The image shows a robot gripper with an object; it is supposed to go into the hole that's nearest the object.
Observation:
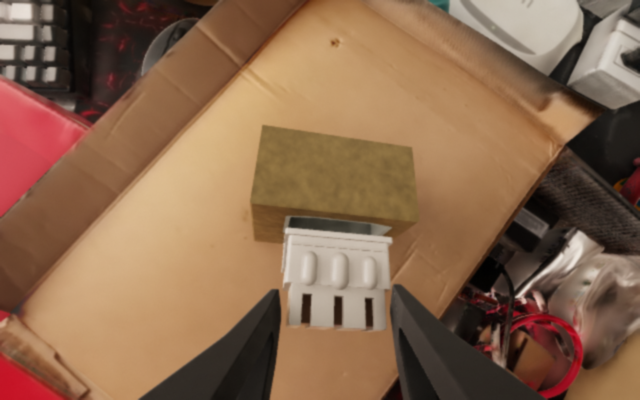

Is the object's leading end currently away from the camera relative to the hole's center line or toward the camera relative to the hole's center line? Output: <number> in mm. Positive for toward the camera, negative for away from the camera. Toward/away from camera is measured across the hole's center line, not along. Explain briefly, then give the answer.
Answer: Leading end at [335, 240], hole at [334, 230]
Gap along the axis ≈ 8.7 mm
Pushed straight in, it lands at [335, 221]
Its miss has a component of 8.8 px toward the camera
Scale that way ≈ 0.75 px/mm
Offset = 8.8 / 0.75 = 11.7 mm
So: +11.7
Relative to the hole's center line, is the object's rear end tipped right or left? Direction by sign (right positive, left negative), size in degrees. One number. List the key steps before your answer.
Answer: Leading end at [335, 240]
30 mm back along its center line: [333, 316]
If it were straight, that would be at [333, 316]
The difference has a component of 0.7 px right
At about 2.63 px/mm, that's 0.7 / 2.63 = 0.3 mm
Its rear end leans asin(0.3 / 30) = 1° that way, so its leading end points left
So: +1
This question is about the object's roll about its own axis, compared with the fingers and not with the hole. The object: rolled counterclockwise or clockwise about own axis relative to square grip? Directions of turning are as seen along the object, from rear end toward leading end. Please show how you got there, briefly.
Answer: Across its leading end, its midline runs from [284, 235] to [383, 244]
Square in the fingers, that would run from [285, 239] to [386, 241]
So it's rolled about 12° clockwise
So: Clockwise
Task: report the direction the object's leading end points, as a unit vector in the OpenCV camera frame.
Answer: [0.04, -0.89, 0.45]
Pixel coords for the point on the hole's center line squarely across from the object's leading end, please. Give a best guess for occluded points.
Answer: [334, 248]
